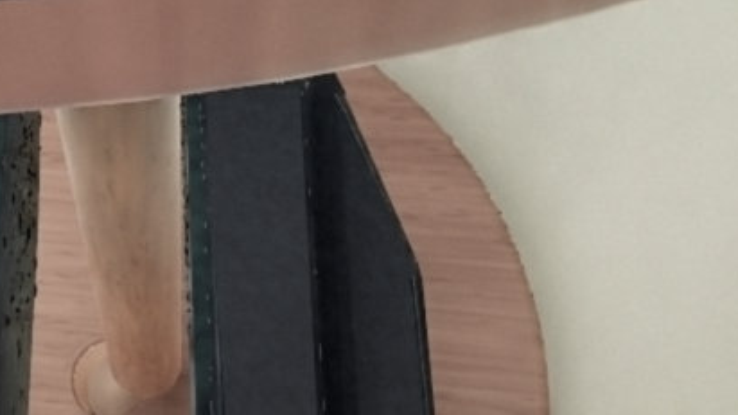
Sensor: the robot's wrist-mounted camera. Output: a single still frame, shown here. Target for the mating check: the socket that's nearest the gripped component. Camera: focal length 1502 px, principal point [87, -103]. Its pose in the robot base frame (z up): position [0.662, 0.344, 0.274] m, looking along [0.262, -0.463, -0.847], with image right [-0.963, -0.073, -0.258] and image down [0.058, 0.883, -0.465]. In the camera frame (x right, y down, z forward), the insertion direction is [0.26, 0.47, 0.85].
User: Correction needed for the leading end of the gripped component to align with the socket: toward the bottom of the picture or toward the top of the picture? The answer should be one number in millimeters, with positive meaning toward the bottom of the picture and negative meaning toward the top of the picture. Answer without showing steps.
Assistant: 1.1
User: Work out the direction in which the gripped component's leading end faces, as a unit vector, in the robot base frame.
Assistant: [0.20, 0.01, -0.98]
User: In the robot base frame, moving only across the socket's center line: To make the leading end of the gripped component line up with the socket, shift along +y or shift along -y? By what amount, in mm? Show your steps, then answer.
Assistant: Move right ≈ -8.0 mm, along [-1.00, -0.08, 0.00]
Move toward the bottom of the picture ≈ 1.1 mm, along [-0.08, 1.00, 0.00]
y: -8.0 × -0.08 + 1.1 × 1.0 = 1.7 mm
So: +y, 1.7 mm
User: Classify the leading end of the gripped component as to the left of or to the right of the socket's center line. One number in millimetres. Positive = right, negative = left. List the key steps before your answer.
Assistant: Leading end at [145, 361], socket at [107, 377]
Gap along the axis ≈ 5.9 mm
Pushed straight in, it lands at [153, 368]
Its miss has a component of 45.6 px right
Scale that way ≈ 5.69 px/mm
Offset = 45.6 / 5.69 = 8.0 mm
So: 8.0
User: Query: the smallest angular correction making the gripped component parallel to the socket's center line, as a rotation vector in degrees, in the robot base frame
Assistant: [0, 12, 0]
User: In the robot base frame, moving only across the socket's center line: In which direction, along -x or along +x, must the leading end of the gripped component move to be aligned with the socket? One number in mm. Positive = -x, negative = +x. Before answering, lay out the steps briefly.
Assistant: Move right ≈ -8.0 mm, along [-1.00, -0.08, 0.00]
Move toward the bottom of the picture ≈ 1.1 mm, along [-0.08, 1.00, 0.00]
x: -8.0 × -1.0 + 1.1 × -0.08 = 7.9 mm
So: -7.9
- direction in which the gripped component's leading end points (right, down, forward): [0.06, 0.47, 0.88]
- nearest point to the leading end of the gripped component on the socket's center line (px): [99, 370]
